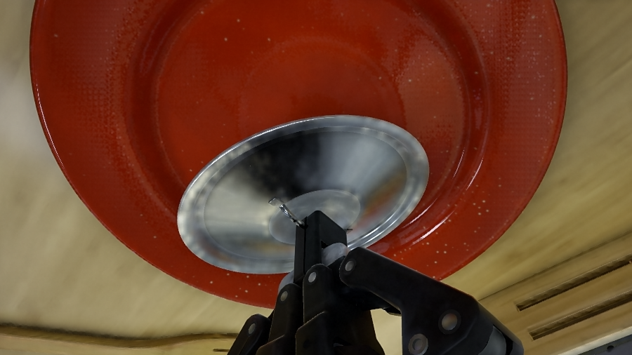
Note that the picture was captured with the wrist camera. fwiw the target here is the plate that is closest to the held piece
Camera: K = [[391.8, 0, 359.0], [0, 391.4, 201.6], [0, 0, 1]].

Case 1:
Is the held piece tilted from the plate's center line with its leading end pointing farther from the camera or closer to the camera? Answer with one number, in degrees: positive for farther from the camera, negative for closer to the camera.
-16
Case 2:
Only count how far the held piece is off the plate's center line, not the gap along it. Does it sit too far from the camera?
Yes.
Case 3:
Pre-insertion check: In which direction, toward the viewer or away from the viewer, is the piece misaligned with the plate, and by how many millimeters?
Away from the viewer, 13 mm
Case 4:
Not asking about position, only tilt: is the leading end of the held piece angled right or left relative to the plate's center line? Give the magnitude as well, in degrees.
Left, 16°
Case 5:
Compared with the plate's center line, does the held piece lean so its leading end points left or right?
Left
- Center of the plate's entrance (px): (316, 159)
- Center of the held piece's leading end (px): (310, 204)
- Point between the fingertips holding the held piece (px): (321, 226)
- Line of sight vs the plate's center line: 32°
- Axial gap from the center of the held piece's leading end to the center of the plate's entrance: 21 mm
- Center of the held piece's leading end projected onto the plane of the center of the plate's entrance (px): (312, 180)
